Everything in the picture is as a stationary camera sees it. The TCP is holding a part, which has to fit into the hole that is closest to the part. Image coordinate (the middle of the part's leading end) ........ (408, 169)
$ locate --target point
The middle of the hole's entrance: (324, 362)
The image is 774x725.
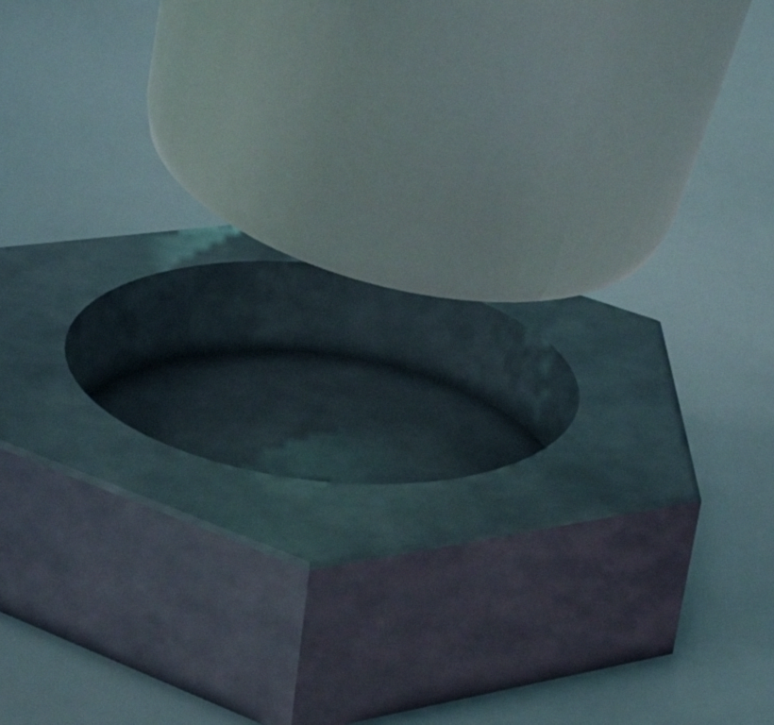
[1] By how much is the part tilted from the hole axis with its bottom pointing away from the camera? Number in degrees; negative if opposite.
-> 6

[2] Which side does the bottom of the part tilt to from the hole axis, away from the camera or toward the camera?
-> away

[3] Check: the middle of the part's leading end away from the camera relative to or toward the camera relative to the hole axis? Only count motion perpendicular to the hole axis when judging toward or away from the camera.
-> toward

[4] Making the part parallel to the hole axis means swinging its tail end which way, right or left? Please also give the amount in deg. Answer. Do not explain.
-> left, 6°

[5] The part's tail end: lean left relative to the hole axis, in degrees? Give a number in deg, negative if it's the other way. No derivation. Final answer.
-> -6

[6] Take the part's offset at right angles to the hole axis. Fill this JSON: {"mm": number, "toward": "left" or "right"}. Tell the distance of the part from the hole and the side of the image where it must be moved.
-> {"mm": 9, "toward": "left"}

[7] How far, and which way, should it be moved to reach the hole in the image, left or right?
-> 9 mm left

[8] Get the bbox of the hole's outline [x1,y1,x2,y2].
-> [65, 261, 579, 484]

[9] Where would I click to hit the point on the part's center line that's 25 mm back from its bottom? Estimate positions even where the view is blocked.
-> (447, 9)

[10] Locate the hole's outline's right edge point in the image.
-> (579, 393)

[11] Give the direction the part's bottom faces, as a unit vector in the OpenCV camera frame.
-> [-0.22, 0.84, 0.50]

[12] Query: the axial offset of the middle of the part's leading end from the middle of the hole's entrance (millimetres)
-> 38 mm

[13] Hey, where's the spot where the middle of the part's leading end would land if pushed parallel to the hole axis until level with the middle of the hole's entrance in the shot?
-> (377, 412)
